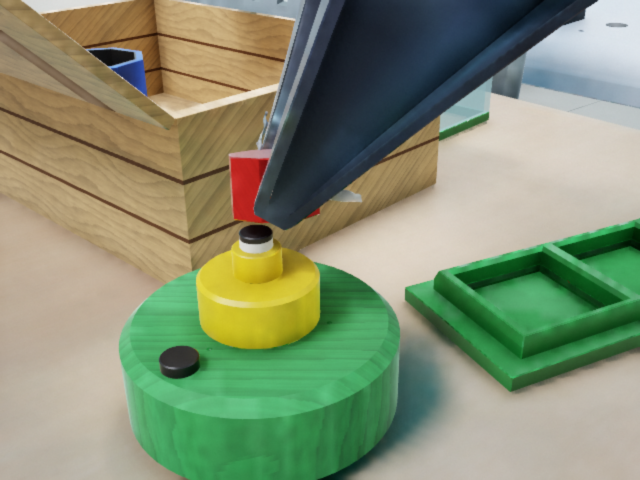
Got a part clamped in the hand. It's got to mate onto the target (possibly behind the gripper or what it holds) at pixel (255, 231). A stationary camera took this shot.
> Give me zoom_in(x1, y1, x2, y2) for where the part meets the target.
zoom_in(190, 160, 320, 290)
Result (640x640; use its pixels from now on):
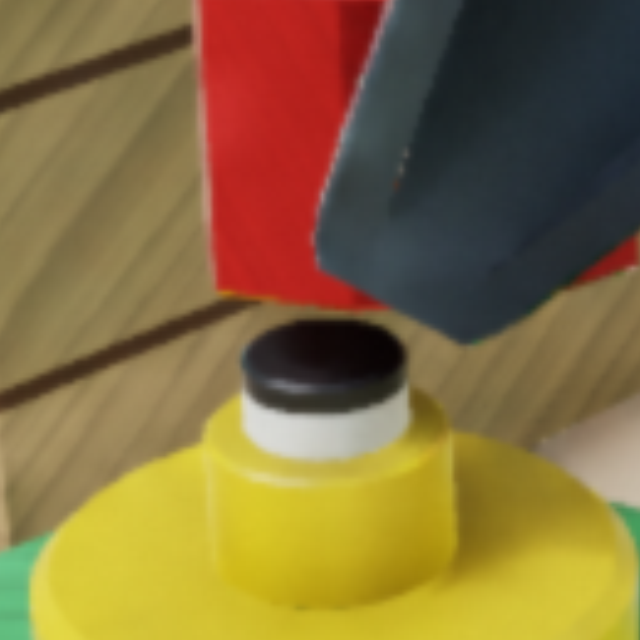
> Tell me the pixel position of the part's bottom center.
(420, 272)
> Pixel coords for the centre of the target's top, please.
(323, 350)
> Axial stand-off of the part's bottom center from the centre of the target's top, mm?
3 mm
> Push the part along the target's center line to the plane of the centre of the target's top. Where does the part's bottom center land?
(422, 331)
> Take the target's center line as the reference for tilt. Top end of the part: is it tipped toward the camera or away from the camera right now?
away
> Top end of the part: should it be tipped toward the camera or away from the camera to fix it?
toward
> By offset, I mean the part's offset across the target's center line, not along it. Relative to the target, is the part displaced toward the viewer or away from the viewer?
Away from the viewer
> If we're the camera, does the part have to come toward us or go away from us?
toward us
